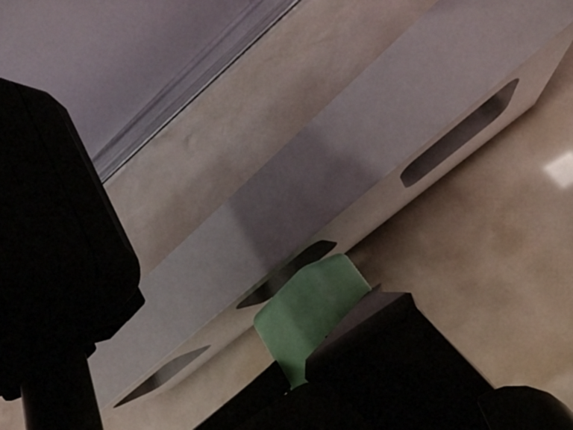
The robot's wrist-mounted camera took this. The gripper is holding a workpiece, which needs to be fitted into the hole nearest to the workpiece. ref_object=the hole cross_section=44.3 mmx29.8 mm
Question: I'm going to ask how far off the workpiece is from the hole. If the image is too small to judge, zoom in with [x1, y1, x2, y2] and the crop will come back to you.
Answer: [200, 180, 390, 370]
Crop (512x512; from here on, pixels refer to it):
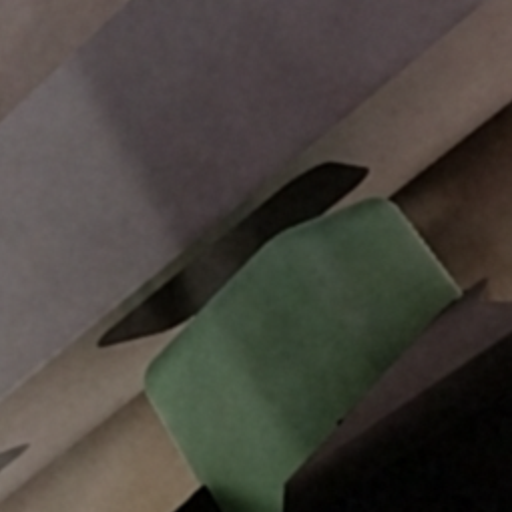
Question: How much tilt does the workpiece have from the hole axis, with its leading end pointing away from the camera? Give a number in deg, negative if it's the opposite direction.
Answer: 0
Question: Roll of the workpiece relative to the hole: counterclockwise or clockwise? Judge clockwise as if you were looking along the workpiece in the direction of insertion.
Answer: counterclockwise
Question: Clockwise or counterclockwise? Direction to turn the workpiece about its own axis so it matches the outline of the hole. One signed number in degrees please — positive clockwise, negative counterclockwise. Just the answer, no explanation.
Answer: 24
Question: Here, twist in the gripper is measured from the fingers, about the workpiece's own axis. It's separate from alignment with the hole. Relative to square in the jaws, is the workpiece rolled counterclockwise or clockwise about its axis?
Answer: counterclockwise
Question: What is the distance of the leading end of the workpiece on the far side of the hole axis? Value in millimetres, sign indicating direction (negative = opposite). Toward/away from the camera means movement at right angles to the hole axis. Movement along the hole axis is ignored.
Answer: -5.7
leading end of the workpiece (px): [256, 283]
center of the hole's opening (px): [238, 255]
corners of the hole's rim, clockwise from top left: [79, 353], [316, 159], [379, 169], [179, 328]
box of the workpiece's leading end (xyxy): [126, 182, 391, 379]
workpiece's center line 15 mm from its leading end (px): [317, 375]
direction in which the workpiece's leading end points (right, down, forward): [-0.54, -0.76, 0.36]
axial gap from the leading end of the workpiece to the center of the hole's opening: 5.9 mm
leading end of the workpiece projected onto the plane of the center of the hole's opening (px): [233, 248]
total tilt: 0°
